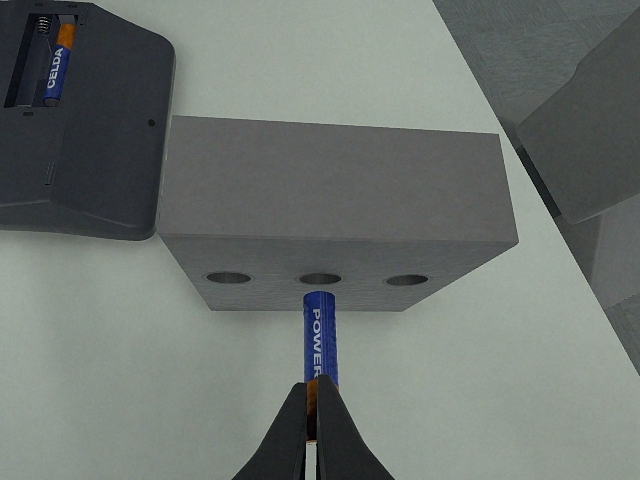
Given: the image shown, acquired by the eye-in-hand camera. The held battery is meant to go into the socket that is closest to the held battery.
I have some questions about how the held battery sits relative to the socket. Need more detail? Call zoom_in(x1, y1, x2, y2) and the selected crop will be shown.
zoom_in(210, 230, 370, 390)
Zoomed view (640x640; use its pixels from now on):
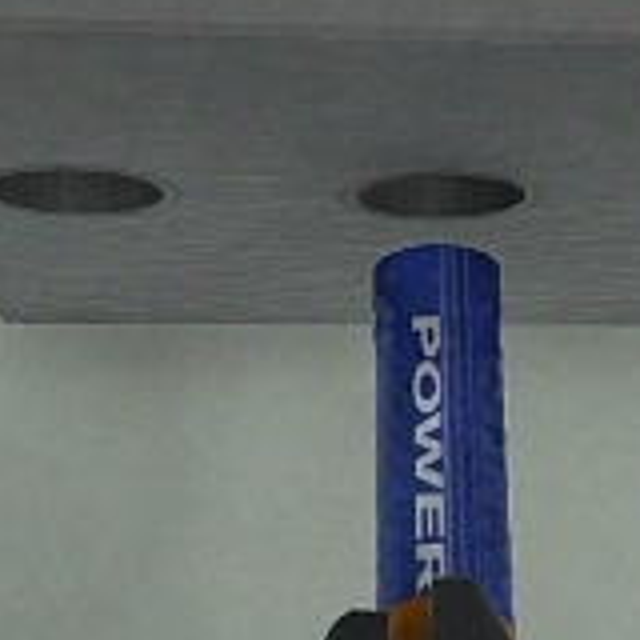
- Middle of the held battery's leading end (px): (436, 261)
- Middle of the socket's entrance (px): (441, 197)
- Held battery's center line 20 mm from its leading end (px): (442, 508)
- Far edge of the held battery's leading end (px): (436, 286)
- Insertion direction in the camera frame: [-0.02, -0.94, 0.34]
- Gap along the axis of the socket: 7.3 mm
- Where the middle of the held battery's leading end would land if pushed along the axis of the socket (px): (434, 174)
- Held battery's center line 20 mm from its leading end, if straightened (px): (440, 517)
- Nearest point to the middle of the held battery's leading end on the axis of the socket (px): (442, 280)
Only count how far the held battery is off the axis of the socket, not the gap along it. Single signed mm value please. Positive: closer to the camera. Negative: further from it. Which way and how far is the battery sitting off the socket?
7.7
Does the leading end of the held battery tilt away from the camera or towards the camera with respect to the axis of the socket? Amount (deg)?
Away, 11.3°
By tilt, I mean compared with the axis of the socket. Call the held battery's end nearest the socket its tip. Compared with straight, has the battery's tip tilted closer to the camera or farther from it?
Farther from the camera.
